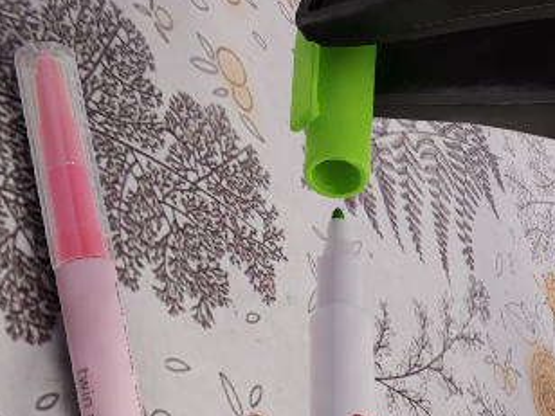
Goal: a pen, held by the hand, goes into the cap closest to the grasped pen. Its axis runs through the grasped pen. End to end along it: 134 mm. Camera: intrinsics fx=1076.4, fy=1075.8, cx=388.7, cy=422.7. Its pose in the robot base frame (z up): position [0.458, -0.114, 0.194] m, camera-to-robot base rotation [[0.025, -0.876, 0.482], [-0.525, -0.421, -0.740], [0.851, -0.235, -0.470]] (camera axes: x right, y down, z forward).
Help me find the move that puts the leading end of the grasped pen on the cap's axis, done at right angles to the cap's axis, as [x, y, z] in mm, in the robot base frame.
[0.0, 3.8, 2.1]
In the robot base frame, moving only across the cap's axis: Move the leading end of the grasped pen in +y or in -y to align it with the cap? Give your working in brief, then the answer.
Move right ≈ -0.6 mm, along [0.00, -0.60, 0.80]
Move away from the camera ≈ -4.3 mm, along [0.00, -0.80, -0.60]
y: -0.6 × -0.6 + -4.3 × -0.8 = 3.8 mm
Answer: +y
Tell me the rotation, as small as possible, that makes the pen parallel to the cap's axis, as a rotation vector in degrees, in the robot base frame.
[0, -4, -2]
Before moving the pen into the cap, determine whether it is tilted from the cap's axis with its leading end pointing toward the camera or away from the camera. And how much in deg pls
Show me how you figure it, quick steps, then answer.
Leading end at [337, 208]
30 mm back along its center line: [341, 355]
If it were straight, that would be at [328, 356]
The difference has a component of 1.3 px toward the camera
At about 3.38 px/mm, that's 1.3 / 3.38 = 0.4 mm
Its back end leans asin(0.4 / 30) = 1° that way, so its leading end points away from the camera
Answer: away, 1°
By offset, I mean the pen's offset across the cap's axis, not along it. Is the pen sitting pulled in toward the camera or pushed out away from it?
Pushed out away from the camera, 4.3 mm.
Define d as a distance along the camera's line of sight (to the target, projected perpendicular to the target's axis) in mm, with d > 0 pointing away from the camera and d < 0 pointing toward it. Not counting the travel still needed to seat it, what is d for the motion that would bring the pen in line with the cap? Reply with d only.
-4.3
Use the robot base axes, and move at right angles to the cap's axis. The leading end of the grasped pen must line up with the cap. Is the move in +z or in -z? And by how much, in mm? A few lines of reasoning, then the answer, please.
Move right ≈ -0.6 mm, along [0.00, -0.60, 0.80]
Move away from the camera ≈ -4.3 mm, along [0.00, -0.80, -0.60]
z: -0.6 × 0.8 + -4.3 × -0.6 = 2.1 mm
Answer: +z, 2.1 mm
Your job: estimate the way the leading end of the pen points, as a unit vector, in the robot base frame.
[1.00, 0.03, -0.06]
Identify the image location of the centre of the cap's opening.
[336, 176]
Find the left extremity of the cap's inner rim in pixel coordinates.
[311, 175]
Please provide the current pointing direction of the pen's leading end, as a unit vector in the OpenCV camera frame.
[-0.04, -0.87, 0.49]
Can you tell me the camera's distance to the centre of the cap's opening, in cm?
18.7 cm
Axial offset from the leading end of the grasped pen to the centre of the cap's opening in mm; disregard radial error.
3.1 mm
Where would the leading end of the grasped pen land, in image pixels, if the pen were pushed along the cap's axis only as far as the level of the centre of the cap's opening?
[338, 193]
